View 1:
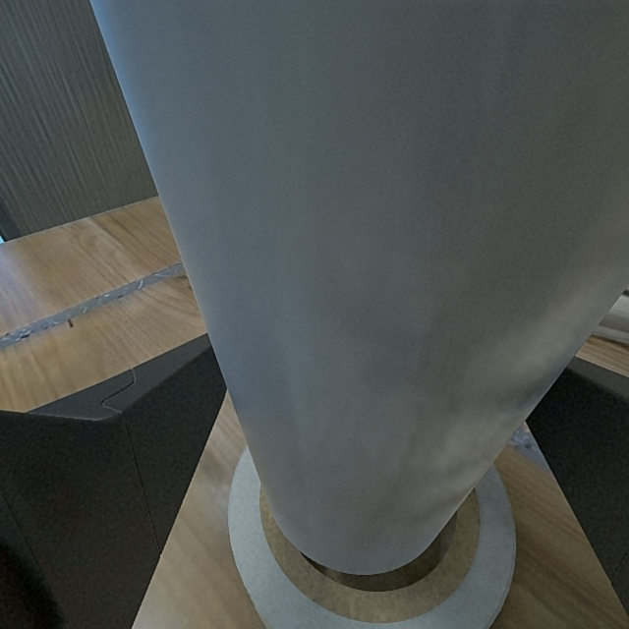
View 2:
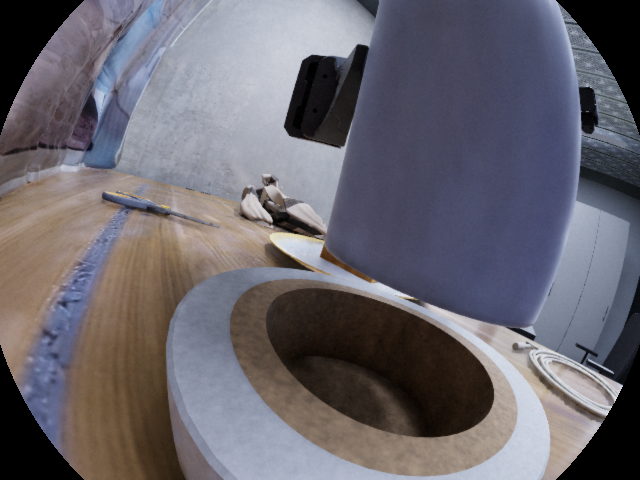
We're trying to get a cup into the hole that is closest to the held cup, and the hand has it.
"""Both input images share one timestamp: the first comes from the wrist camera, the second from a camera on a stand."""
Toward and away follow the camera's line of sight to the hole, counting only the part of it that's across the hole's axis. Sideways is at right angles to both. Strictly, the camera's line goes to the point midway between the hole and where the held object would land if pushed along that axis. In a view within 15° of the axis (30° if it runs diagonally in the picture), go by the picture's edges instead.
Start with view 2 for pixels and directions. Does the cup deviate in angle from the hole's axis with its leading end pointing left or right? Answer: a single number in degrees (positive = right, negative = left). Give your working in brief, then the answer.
Leading end at (430, 279)
50 mm back along its center line: (468, 134)
If it were straight, that would be at (471, 136)
The difference has a component of 3.3 px left
At about 2.86 px/mm, that's 3.3 / 2.86 = 1.2 mm
Its rear end leans asin(1.2 / 50) = 1° that way, so its leading end points right
Answer: +1
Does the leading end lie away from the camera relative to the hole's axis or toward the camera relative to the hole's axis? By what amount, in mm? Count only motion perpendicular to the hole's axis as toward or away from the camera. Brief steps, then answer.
View 2: leading end at (430, 279), hole at (389, 340)
View 1: leading end at (354, 470), hole at (366, 486)
Let g be the gap along the axis, d the offset away from view 2's camera, and s the offset to the right in view 2
s ≈ 4.2 mm
In view 2 it looks 22.5 mm out along the axis: 0.92 g + 0.4 d - 0.01 s = 22.5
In view 1 it looks 5.0 mm out along the axis: 0.44 g - 0.88 d + 0.18 s = 5.0
Solving: g = 21.8 mm, d = 6.1 mm
Answer: Away, 6.1 mm
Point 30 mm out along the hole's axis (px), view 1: (370, 450)
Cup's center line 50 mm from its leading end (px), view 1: (364, 389)
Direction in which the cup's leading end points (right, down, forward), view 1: [0.01, 0.78, 0.63]
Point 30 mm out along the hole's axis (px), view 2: (427, 250)
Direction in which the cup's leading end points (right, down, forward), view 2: [-0.29, 0.95, 0.12]
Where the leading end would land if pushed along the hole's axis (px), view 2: (403, 338)
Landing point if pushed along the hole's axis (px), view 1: (352, 496)
